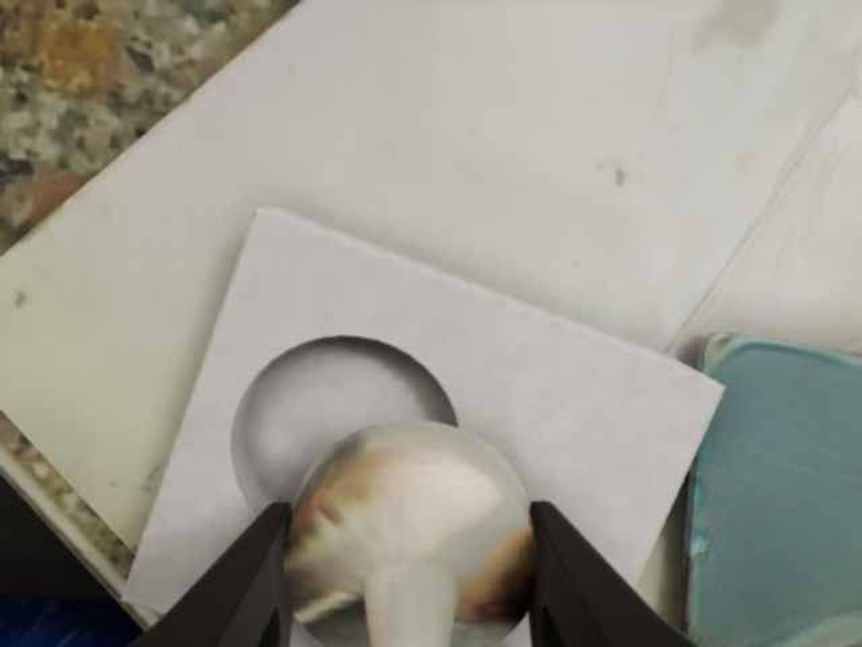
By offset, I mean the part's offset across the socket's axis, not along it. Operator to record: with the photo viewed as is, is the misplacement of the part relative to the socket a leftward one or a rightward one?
Rightward

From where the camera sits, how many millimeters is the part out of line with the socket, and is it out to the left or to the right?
12.3 mm, to the right

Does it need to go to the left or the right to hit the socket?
left

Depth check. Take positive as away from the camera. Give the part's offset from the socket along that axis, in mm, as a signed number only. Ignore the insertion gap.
+7.3

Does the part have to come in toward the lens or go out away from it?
in

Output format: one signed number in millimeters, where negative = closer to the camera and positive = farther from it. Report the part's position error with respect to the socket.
7.3

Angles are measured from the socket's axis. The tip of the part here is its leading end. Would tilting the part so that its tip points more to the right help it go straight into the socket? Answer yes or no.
yes

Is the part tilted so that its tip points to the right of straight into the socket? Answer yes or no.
no

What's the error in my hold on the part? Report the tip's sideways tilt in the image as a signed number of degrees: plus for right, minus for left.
-2.5°

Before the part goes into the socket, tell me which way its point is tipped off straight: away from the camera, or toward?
Toward
